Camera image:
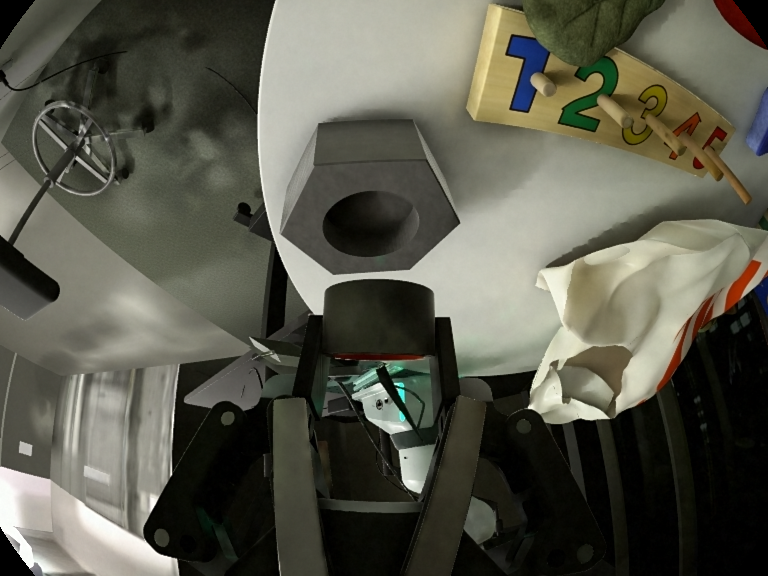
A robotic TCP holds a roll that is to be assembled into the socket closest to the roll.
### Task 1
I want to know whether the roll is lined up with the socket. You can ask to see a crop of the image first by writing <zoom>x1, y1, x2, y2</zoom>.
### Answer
<zoom>260, 140, 520, 400</zoom>
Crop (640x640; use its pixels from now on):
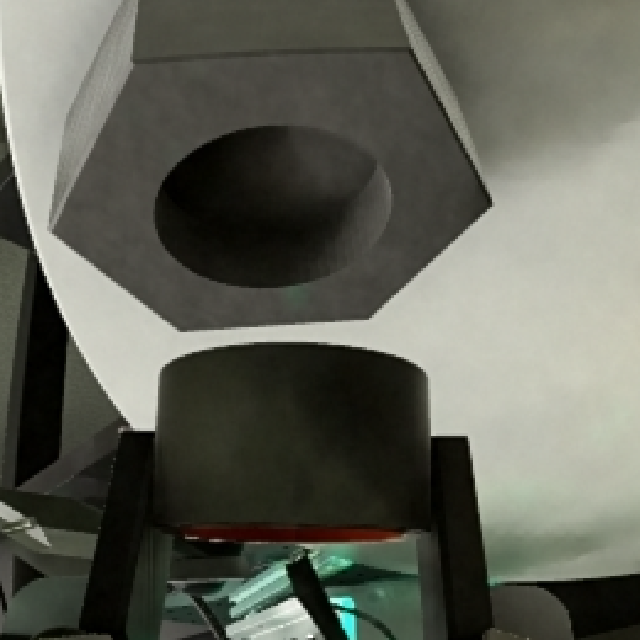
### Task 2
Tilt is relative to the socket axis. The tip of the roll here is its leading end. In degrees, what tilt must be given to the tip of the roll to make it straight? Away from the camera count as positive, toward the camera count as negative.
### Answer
+15°
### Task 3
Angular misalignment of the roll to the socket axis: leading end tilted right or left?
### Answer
right
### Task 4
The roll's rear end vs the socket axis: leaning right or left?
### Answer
left
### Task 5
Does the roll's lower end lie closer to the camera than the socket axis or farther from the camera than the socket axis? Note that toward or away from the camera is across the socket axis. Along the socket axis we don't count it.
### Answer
farther
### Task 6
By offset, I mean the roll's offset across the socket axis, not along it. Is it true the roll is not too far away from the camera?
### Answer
No
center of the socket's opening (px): (273, 215)
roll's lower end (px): (293, 381)
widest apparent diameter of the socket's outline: 239 px
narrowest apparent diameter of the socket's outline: 162 px
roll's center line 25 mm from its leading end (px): (291, 529)
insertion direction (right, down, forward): [-0.10, -0.85, 0.52]
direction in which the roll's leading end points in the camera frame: [0.01, -0.96, 0.29]
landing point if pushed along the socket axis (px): (277, 223)
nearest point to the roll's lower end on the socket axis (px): (289, 374)
